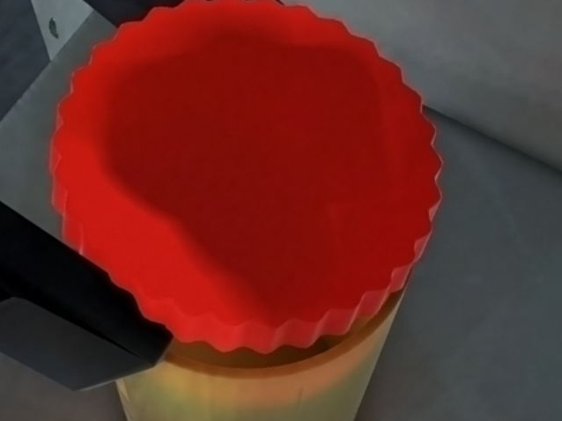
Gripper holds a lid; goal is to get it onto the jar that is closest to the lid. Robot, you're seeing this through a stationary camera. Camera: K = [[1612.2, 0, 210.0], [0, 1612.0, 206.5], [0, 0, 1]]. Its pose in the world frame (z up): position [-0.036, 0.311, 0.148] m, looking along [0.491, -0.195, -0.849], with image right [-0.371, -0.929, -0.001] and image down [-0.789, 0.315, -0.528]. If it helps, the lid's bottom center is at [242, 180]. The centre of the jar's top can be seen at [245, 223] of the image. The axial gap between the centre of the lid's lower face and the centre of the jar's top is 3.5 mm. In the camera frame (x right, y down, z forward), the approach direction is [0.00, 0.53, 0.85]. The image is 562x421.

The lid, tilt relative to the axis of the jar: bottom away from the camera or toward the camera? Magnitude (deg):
1 deg away
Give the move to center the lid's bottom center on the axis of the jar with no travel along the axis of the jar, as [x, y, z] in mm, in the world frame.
[-4.2, 1.2, 0.0]
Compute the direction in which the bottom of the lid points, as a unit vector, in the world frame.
[0.07, 0.09, -0.99]
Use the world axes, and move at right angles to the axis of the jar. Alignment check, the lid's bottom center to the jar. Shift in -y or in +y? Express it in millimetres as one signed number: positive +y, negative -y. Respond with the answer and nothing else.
1.2
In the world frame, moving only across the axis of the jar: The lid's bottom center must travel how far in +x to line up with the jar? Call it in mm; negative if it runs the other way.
-4.2
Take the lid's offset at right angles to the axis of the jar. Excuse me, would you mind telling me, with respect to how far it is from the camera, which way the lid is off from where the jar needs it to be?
Too far from the camera
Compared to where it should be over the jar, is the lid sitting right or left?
left
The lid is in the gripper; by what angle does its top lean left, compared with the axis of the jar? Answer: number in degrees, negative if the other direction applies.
-6
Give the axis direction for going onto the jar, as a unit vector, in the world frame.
[0.00, 0.00, -1.00]
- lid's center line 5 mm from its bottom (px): [247, 160]
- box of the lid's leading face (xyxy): [50, 27, 430, 354]
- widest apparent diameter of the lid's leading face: 382 px
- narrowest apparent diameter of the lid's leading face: 324 px
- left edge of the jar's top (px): [73, 217]
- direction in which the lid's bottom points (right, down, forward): [-0.11, 0.50, 0.86]
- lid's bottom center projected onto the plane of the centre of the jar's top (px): [241, 195]
